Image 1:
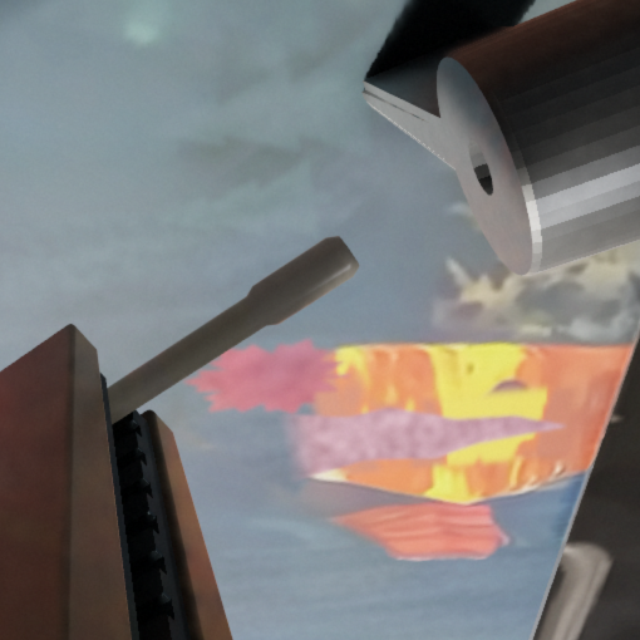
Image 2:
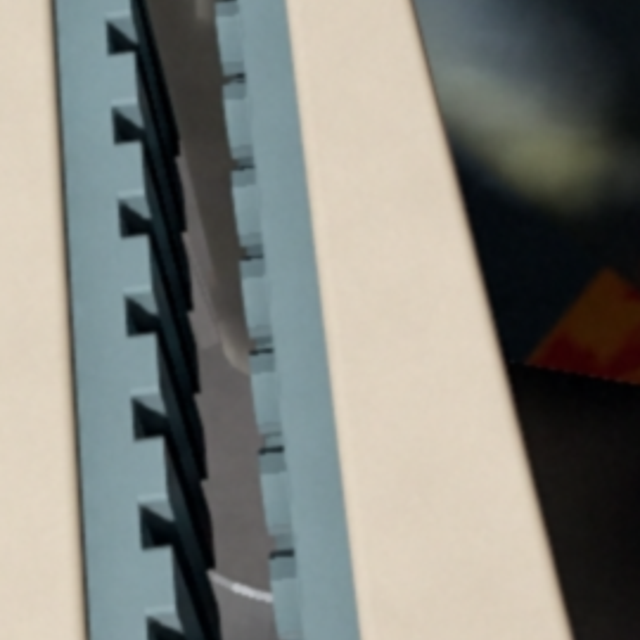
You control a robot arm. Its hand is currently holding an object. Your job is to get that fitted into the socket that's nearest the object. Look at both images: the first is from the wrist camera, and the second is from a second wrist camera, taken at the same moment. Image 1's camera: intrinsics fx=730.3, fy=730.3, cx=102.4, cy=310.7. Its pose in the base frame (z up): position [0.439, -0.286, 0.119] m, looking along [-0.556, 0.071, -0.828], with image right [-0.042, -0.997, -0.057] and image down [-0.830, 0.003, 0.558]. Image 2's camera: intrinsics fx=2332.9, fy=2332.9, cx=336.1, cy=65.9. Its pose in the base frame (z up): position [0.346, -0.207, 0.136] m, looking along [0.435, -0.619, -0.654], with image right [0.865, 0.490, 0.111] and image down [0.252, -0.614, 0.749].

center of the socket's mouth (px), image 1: [480, 167]
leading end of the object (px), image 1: [348, 250]
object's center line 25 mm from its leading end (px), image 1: [129, 393]
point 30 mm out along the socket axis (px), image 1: [156, 287]
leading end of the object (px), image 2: [262, 348]
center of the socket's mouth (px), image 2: [297, 456]
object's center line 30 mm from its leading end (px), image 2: [202, 79]
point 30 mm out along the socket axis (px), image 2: [352, 149]
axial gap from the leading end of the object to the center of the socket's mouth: 12.2 mm
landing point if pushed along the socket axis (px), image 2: [245, 461]
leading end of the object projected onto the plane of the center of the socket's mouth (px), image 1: [488, 201]

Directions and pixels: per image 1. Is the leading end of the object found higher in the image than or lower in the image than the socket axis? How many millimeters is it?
lower, 2.9 mm

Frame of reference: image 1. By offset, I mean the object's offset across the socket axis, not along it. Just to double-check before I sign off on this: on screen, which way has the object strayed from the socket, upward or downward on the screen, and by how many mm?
Downward, 2.9 mm

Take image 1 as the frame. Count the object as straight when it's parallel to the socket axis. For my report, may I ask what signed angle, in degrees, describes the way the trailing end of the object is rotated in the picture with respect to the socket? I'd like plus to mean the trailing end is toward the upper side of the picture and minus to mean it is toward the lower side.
-14.1°

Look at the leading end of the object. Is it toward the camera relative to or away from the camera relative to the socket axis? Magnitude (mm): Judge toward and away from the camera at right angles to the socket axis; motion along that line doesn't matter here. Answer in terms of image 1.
away, 1.5 mm

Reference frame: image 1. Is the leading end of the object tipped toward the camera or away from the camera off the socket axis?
away

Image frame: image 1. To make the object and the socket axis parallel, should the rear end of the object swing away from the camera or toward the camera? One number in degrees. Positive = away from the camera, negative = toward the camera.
1.8

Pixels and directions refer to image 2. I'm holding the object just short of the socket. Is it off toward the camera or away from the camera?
It's off toward the camera.

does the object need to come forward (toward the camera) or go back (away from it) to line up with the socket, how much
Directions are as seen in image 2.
back, 1.0 mm

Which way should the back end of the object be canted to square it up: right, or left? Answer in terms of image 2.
It should be canted right.

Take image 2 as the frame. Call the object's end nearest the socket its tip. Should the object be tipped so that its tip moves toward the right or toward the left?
Its tip should move toward the left.
